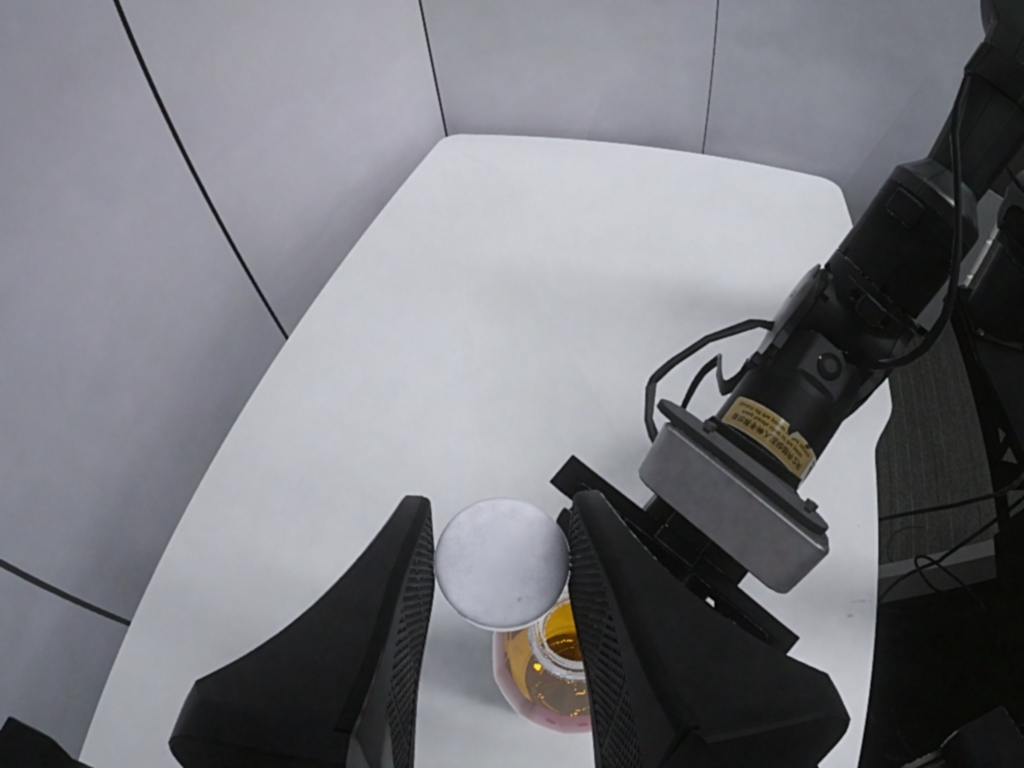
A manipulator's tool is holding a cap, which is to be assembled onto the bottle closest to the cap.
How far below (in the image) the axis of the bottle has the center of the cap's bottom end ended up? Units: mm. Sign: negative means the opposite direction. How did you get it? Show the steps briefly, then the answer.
Leading end at [502, 569], bottle at [579, 622]
Gap along the axis ≈ 18.0 mm
Pushed straight on, it lands at [511, 587]
Its miss has a component of 37.3 px toward the top of the picture
Scale that way ≈ 3.57 px/mm
Offset = 37.3 / 3.57 = 10.4 mm
=> -10.4
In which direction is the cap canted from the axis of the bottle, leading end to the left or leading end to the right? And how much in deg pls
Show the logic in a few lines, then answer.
Leading end at [502, 569]
10 mm back along its center line: [502, 562]
If it were straight, that would be at [497, 557]
The difference has a component of 4.6 px to the right
At about 4.47 px/mm, that's 4.6 / 4.47 = 1.0 mm
Its upper end leans asin(1.0 / 10) = 6° that way, so its leading end points to the left
=> left, 6 deg
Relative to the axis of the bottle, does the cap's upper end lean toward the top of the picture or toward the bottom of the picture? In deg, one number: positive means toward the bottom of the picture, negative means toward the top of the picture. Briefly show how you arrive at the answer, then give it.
Leading end at [502, 569]
10 mm back along its center line: [502, 562]
If it were straight, that would be at [497, 557]
The difference has a component of 4.6 px toward the bottom of the picture
At about 4.22 px/mm, that's 4.6 / 4.22 = 1.1 mm
Its upper end leans asin(1.1 / 10) = 6° that way, so its leading end points toward the top of the picture
=> 6
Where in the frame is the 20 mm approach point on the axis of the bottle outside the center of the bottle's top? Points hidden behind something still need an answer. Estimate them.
[580, 607]
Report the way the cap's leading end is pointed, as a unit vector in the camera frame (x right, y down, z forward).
[0.00, 0.50, 0.86]
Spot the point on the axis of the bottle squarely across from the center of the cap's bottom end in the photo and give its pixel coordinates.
[580, 609]
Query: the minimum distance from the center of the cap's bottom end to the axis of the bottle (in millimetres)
20.9 mm
